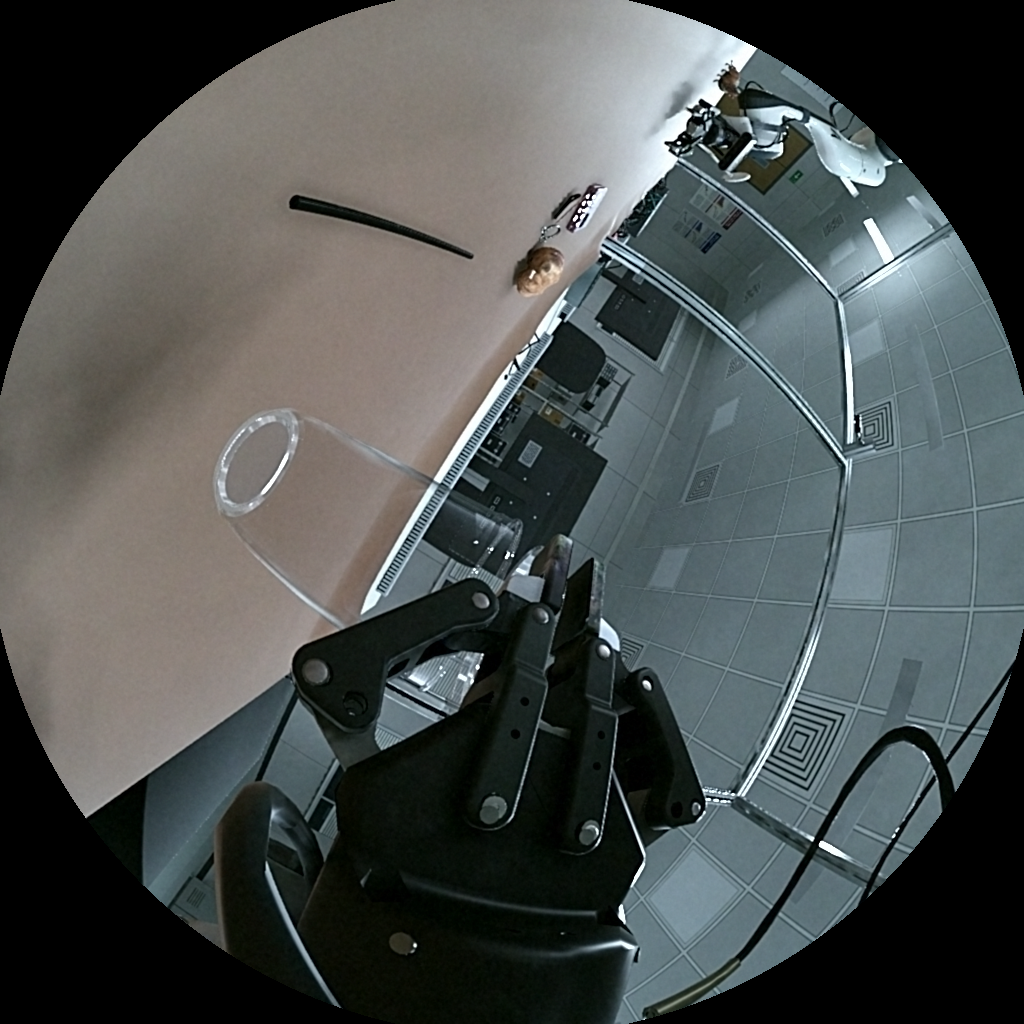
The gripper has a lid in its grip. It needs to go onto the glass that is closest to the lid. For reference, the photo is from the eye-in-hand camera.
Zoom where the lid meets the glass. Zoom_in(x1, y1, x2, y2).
zoom_in(160, 380, 570, 790)
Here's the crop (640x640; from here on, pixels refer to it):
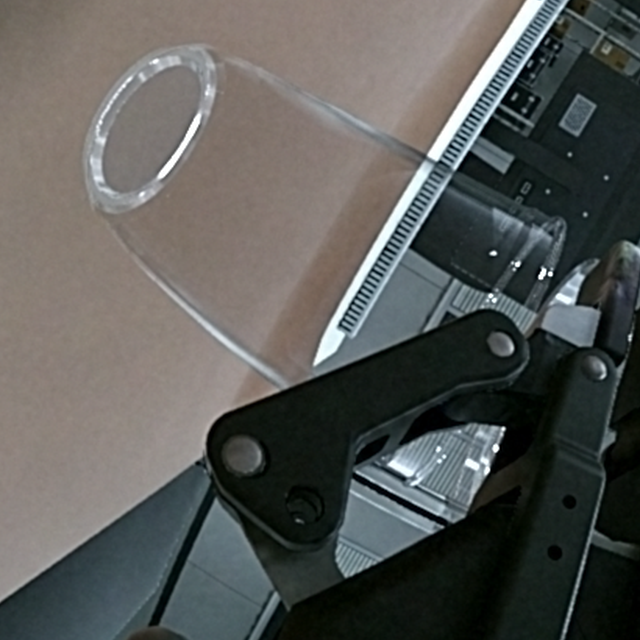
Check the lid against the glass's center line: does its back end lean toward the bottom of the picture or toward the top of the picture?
Up
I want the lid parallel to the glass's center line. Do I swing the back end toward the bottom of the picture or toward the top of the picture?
Down
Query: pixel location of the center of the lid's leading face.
(517,394)
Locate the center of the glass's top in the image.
(483,351)
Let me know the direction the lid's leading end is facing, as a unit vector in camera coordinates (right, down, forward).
[-0.86, -0.50, -0.09]
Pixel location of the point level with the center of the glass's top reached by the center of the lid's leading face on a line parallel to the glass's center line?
(473,369)
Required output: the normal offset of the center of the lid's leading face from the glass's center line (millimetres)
6.7
